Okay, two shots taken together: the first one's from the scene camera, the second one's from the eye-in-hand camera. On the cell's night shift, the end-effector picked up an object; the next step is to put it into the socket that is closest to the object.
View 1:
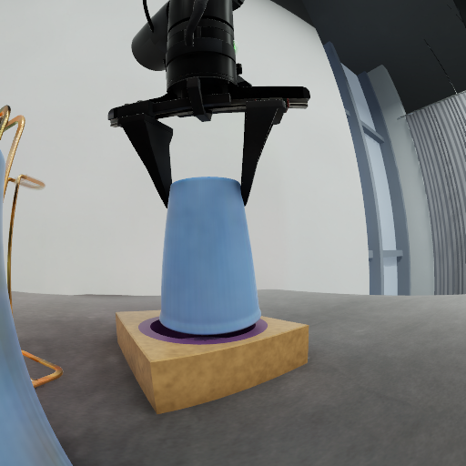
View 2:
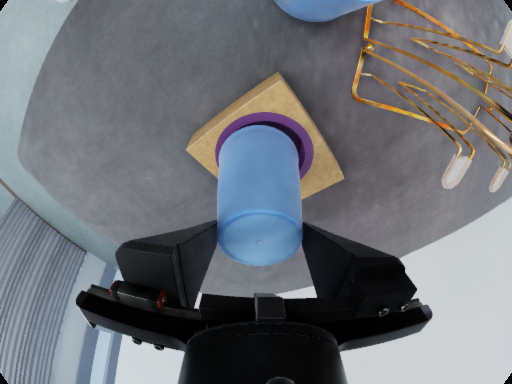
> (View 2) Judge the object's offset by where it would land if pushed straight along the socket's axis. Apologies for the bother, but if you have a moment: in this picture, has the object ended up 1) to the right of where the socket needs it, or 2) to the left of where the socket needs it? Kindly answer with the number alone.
2
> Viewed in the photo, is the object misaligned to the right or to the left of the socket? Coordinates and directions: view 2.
Left
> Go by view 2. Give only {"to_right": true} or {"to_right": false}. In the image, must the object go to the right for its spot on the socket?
{"to_right": true}
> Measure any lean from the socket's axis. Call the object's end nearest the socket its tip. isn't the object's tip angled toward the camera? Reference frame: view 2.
no
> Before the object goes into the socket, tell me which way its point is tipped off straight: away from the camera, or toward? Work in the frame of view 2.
Away
